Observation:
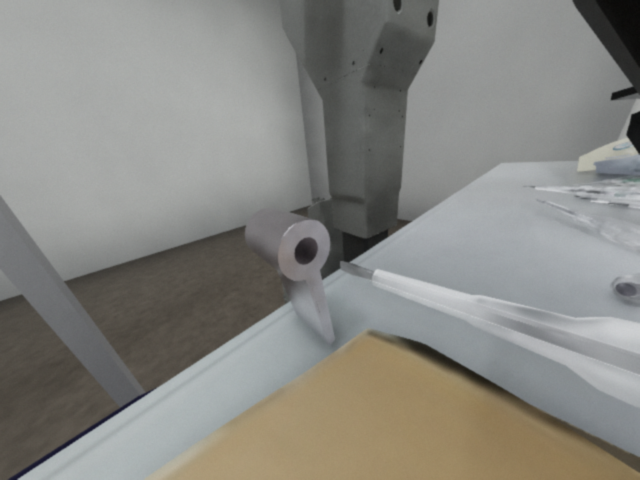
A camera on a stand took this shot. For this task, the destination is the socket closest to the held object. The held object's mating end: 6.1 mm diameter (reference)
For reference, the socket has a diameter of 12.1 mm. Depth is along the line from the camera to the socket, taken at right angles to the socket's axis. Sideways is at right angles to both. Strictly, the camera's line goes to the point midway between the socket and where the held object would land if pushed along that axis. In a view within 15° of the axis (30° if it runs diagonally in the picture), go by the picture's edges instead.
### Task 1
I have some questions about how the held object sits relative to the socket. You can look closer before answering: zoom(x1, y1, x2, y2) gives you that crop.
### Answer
zoom(270, 190, 410, 330)
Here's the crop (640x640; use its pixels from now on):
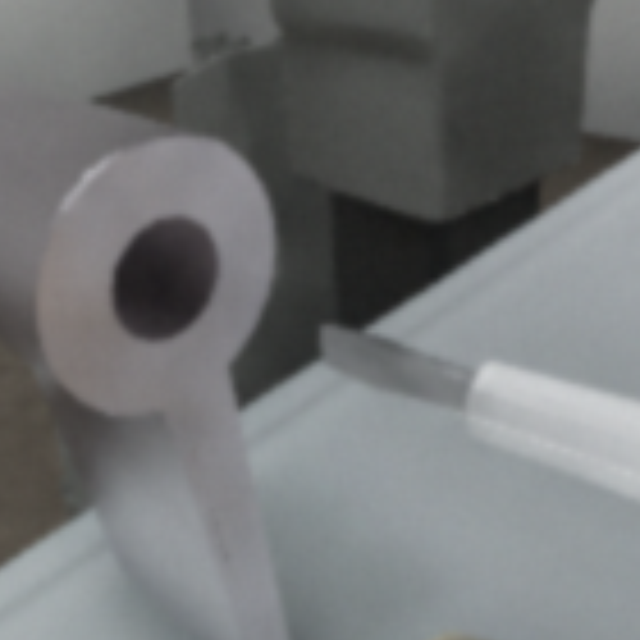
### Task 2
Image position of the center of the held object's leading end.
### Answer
[325, 346]
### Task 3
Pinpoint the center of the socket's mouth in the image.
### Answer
[167, 279]
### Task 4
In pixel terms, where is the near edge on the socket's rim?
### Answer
[120, 256]
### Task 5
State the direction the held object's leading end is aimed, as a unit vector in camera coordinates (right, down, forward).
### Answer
[-0.65, -0.14, 0.75]
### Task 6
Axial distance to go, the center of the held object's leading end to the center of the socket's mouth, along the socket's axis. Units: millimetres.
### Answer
13.0 mm
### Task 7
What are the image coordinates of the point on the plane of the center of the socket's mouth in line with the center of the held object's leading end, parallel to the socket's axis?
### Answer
[232, 300]
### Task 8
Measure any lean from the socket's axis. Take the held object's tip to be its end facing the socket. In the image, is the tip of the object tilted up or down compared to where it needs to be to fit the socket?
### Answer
down
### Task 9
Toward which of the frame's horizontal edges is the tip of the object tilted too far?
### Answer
Toward the bottom edge
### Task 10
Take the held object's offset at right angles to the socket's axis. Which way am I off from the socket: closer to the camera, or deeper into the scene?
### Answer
Deeper into the scene.
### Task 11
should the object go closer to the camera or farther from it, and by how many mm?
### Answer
closer to the camera, 8.7 mm
